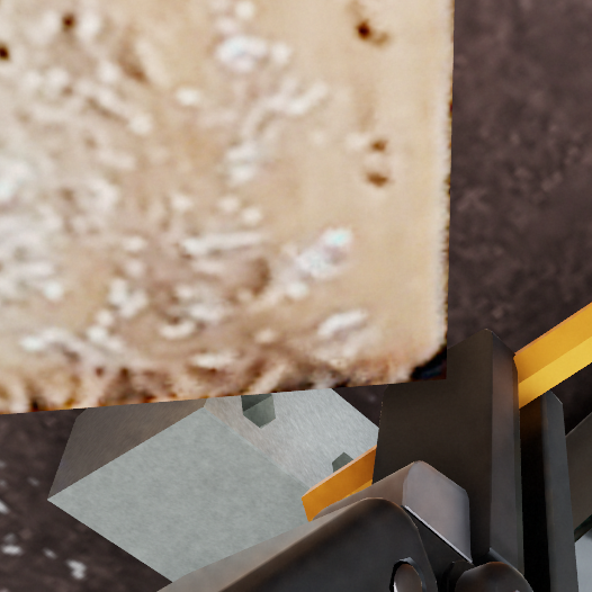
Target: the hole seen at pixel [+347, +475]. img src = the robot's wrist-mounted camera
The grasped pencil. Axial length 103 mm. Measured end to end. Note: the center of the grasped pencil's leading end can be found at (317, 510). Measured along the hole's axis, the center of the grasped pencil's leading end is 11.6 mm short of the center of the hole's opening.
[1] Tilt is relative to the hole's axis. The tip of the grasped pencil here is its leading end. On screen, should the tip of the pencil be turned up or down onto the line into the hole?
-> up
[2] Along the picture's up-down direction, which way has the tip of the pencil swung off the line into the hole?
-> Downward
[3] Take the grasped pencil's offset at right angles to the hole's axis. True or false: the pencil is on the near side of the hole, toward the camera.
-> True
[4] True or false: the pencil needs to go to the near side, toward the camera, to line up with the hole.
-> False
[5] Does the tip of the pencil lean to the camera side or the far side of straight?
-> It leans to the camera side, by 12°.
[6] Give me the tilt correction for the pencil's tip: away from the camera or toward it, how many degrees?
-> Away from the camera, 12°
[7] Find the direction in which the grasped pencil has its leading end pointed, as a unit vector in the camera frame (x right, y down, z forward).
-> [-0.78, 0.58, 0.23]
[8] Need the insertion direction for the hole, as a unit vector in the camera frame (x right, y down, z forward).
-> [-0.74, 0.50, 0.45]
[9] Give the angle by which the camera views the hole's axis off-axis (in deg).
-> 50 degrees
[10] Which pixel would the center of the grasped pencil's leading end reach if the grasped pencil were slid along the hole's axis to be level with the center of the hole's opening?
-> (270, 532)
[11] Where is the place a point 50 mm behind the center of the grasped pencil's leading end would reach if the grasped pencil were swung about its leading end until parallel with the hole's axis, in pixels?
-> (567, 394)
